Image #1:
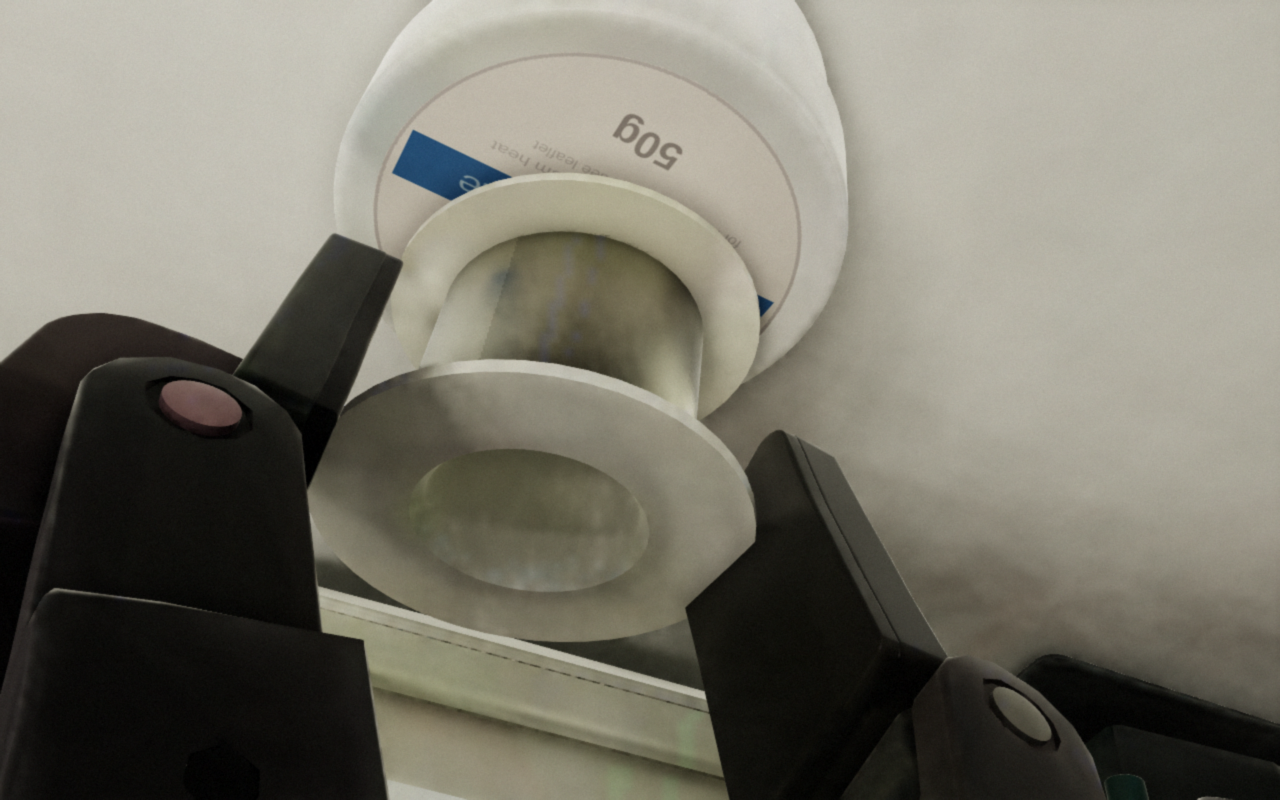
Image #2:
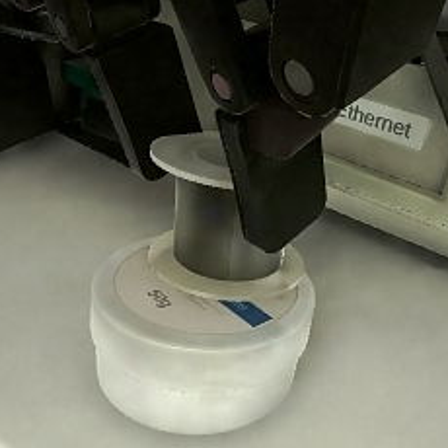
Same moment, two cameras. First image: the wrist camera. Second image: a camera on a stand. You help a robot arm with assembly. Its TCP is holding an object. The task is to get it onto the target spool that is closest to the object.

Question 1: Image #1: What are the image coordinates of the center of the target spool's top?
(582, 248)

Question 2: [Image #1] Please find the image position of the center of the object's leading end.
(574, 321)

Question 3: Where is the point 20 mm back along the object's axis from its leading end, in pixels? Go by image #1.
(548, 441)

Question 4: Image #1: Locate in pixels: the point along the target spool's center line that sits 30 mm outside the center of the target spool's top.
(534, 433)

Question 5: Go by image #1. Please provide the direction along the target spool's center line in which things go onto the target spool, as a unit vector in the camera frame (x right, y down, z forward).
[0.11, -0.69, 0.72]

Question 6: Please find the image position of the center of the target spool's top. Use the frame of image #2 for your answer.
(210, 278)

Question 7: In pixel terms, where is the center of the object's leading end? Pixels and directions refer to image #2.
(228, 259)

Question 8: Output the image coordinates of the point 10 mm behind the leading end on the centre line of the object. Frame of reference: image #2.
(231, 229)

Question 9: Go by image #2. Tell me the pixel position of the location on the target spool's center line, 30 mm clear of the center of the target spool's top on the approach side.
(221, 178)

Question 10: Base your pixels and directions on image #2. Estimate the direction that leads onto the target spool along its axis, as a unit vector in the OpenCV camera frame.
[-0.17, 0.89, 0.42]

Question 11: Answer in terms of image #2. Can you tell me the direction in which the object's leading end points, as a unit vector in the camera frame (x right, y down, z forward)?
[-0.17, 0.90, 0.40]

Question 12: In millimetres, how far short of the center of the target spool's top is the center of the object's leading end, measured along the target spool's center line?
1 mm

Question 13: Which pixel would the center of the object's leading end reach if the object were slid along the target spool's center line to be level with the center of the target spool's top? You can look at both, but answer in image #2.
(227, 263)

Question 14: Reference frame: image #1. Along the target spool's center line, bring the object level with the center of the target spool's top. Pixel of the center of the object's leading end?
(576, 314)

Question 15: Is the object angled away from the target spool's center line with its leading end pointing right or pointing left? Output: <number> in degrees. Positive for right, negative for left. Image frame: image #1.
-1

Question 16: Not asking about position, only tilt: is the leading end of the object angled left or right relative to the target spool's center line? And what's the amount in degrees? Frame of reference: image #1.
1° left

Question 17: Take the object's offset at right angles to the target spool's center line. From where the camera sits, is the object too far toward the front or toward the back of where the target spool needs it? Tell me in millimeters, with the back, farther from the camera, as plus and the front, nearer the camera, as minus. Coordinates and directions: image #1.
+10 mm

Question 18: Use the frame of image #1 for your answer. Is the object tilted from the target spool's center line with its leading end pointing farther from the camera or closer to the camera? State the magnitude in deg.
1° closer
